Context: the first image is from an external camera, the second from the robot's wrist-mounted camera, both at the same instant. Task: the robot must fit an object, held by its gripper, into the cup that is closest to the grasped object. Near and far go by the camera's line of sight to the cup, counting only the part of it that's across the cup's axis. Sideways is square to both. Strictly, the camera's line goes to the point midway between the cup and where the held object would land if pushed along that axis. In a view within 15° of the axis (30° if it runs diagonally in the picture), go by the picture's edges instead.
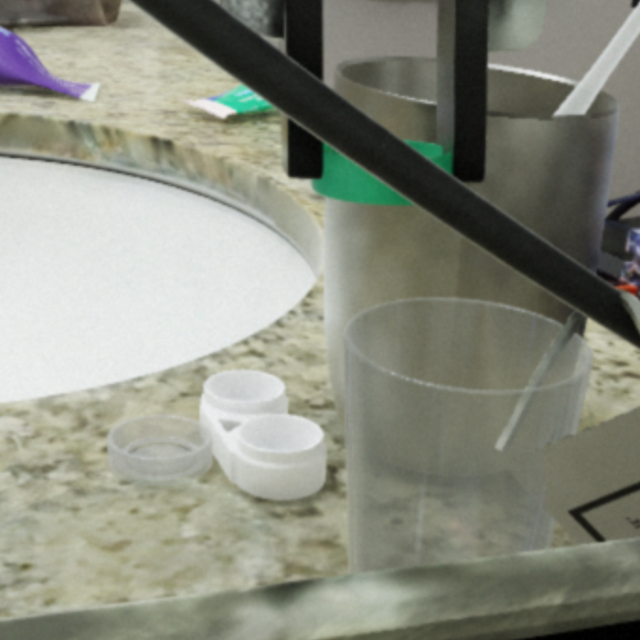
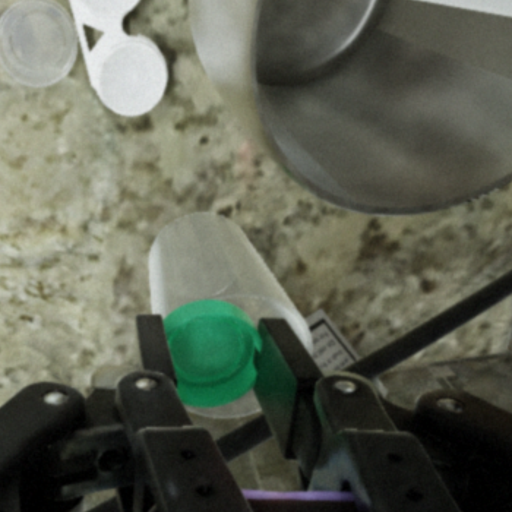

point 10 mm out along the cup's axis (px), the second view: (240, 379)
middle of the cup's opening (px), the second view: (234, 360)
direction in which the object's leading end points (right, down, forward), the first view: [-0.06, 0.90, 0.43]
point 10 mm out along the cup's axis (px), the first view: (474, 295)
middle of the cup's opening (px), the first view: (470, 340)
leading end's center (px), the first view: (382, 192)
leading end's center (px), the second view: (204, 345)
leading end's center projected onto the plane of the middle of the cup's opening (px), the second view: (191, 301)
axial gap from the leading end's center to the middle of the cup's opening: 2.39 cm
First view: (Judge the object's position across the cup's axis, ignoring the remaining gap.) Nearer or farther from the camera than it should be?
farther
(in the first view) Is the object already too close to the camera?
No
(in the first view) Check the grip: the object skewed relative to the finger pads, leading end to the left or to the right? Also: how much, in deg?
Unclear from this view: probably between 41° left and 7° right. A closer look or another angle would help.
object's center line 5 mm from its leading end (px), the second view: (207, 354)
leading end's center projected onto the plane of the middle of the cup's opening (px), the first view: (376, 299)
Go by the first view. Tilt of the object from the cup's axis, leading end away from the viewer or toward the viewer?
toward
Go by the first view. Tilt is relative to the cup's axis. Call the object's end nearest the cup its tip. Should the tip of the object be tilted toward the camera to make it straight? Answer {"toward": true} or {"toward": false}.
{"toward": false}
